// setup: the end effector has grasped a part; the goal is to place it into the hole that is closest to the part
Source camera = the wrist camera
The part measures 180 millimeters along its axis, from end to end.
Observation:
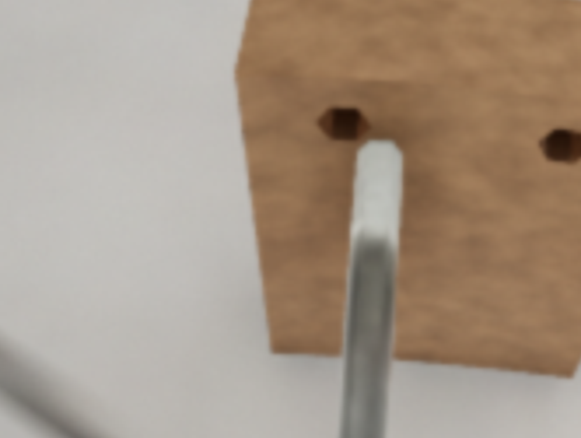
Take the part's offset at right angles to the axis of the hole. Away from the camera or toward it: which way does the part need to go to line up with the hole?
toward
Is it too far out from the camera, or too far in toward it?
Too far out from the camera, 3.6 mm.
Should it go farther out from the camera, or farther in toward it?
Farther in toward the camera, 3.6 mm.
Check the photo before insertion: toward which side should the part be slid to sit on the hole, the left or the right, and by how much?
The left, 5.5 mm
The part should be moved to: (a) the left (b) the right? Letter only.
a
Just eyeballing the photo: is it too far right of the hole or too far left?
It's too far right.
